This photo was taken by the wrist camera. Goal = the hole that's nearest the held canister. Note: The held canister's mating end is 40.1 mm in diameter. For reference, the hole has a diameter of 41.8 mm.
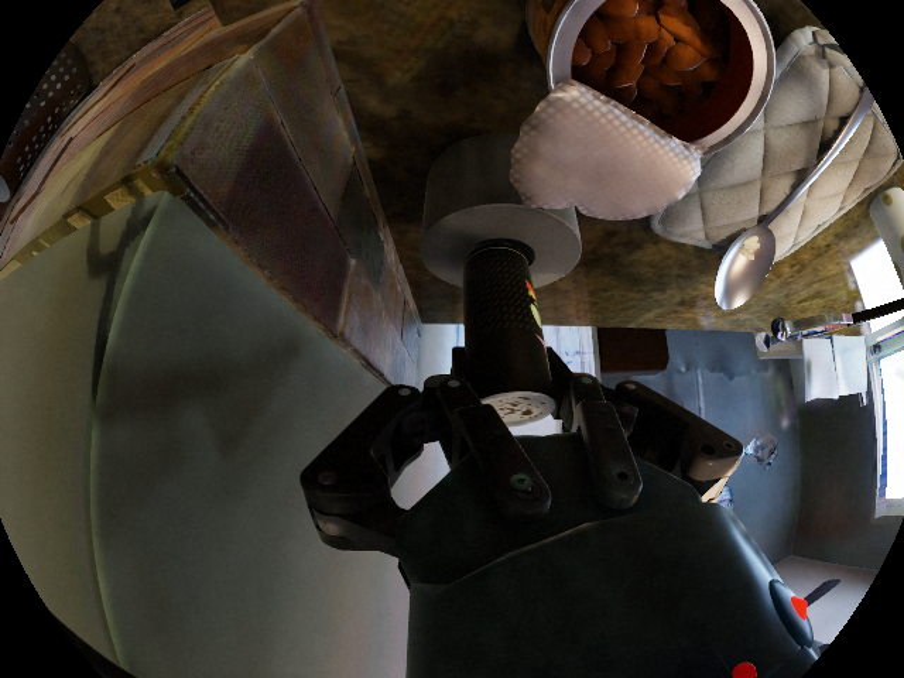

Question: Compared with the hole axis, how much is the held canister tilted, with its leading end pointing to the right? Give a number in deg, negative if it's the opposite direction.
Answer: -5
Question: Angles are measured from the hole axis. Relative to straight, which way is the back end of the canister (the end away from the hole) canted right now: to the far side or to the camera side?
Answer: Camera side
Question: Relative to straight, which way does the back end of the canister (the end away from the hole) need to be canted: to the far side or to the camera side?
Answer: Far side
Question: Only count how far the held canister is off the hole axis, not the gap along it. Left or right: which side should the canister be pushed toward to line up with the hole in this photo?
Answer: right
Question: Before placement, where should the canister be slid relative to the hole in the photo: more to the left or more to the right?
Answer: It should be slid more to the right.
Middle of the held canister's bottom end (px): (495, 267)
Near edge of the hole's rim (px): (500, 237)
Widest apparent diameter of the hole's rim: 69 px
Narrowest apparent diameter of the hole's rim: 36 px
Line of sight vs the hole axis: 58°
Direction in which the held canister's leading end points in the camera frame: [-0.02, -0.82, 0.57]
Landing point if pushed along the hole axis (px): (494, 258)
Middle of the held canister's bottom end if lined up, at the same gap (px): (501, 267)
